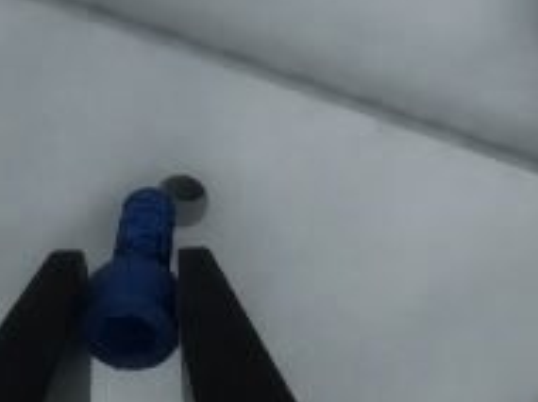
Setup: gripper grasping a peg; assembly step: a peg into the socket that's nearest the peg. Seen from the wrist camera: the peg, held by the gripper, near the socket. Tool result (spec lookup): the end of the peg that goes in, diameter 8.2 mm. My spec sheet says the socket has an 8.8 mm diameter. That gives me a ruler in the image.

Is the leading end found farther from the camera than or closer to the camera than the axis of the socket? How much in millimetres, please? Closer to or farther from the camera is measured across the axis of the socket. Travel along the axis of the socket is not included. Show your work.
Leading end at (149,208), socket at (181,201)
Gap along the axis ≈ 7.9 mm
Pushed straight in, it lands at (155,193)
Its miss has a component of 0.9 px closer to the camera
Scale that way ≈ 5.82 px/mm
Offset = 0.9 / 5.82 = 0.2 mm
So: Closer, 0.2 mm
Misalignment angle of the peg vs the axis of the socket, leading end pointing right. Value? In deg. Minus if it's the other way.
-5
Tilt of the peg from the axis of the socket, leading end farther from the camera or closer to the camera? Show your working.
If it were straight, the peg would be seen about 19° from end-on
It's seen about 33° from end-on
Its tail end leans 33 - 19 = 14° farther from the camera, so its leading end points closer to the camera
So: Closer
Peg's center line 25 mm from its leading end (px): (132,315)
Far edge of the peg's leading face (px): (143,229)
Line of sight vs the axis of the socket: 18°
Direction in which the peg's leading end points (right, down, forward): [0.03, -0.64, 0.77]
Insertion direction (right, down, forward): [0.04, -0.42, 0.91]
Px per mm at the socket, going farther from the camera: 5.8
